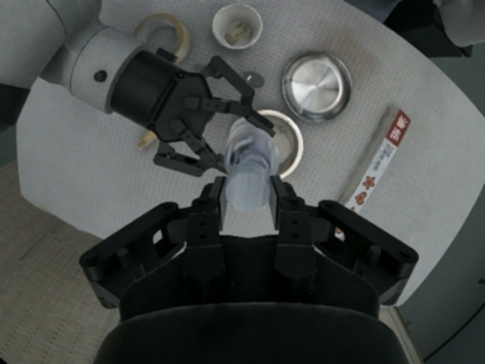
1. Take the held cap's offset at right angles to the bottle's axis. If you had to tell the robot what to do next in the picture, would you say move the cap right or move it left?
I'd say move it right.

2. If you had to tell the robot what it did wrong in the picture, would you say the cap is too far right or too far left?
I'd say it's too far left.

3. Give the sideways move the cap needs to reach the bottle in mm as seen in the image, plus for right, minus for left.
+5.7 mm

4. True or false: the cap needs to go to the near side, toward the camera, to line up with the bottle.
False

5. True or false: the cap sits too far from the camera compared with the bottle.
False
